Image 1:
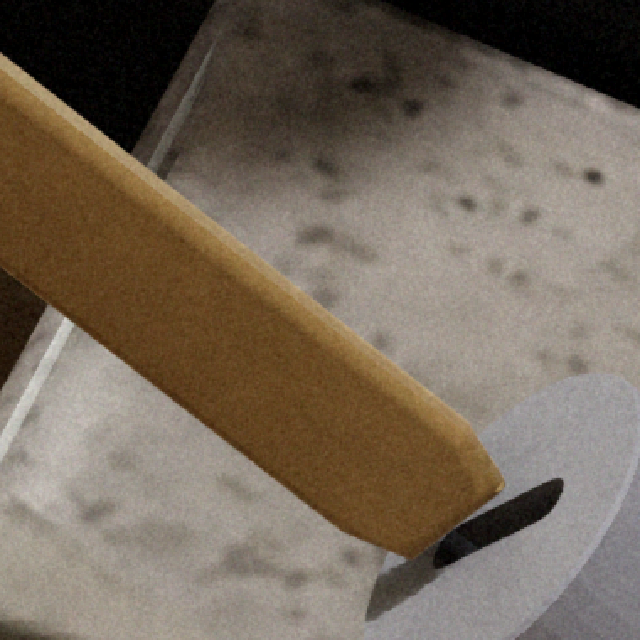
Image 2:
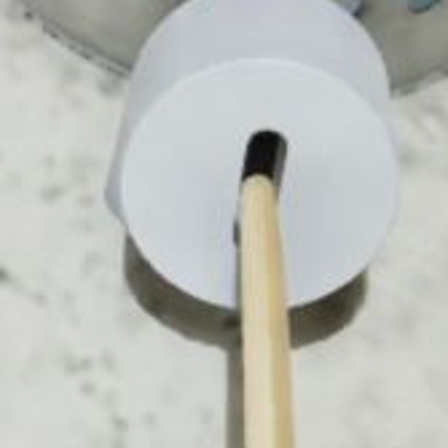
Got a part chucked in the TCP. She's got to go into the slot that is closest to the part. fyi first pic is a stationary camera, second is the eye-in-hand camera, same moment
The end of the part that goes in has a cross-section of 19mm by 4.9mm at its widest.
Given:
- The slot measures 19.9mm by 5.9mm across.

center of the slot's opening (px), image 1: (496, 523)
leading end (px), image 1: (459, 521)
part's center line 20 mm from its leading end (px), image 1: (319, 406)
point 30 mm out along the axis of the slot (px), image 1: (285, 348)
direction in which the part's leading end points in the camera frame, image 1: [0.68, 0.61, 0.42]
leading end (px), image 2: (262, 217)
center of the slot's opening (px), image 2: (259, 191)
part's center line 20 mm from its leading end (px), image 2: (262, 290)
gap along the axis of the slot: 2.9 mm
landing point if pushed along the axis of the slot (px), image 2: (262, 207)
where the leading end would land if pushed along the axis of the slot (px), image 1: (479, 537)
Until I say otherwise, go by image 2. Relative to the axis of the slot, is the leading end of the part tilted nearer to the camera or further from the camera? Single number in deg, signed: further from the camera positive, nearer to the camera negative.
0
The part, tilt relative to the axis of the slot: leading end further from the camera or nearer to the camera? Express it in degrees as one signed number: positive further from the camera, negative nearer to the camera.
0
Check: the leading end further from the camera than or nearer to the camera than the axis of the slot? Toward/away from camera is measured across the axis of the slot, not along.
further
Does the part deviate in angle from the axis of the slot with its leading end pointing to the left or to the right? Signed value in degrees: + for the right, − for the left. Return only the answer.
0
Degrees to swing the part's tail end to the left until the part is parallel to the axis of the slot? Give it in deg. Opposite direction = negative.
0
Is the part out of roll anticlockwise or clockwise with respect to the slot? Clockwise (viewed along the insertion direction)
anticlockwise
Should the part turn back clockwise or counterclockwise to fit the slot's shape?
clockwise
